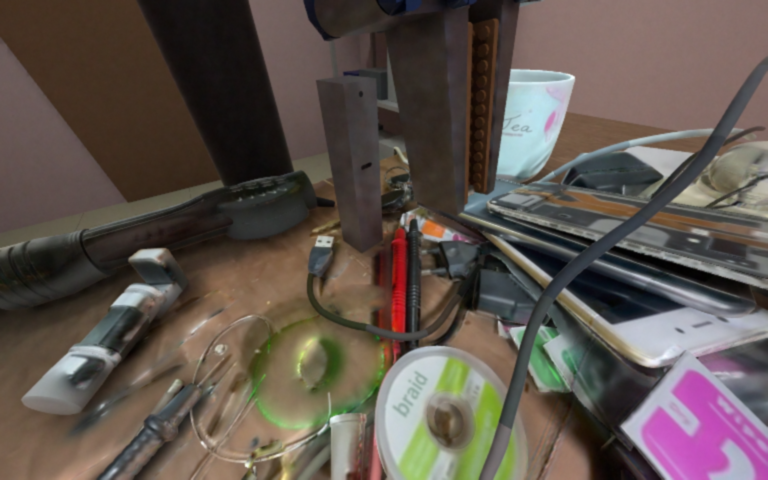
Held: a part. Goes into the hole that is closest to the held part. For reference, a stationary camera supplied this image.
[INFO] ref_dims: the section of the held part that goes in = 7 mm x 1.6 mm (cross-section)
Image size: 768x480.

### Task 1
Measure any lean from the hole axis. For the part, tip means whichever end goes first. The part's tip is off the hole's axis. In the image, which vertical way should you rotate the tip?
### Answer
Up
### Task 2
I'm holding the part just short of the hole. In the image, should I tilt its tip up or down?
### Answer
Up
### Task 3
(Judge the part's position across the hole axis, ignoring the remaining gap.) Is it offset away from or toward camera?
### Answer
Toward
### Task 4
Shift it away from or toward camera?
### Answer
Away
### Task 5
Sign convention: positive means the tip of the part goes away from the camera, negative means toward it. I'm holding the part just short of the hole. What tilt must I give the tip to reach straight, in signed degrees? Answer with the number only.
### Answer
-8
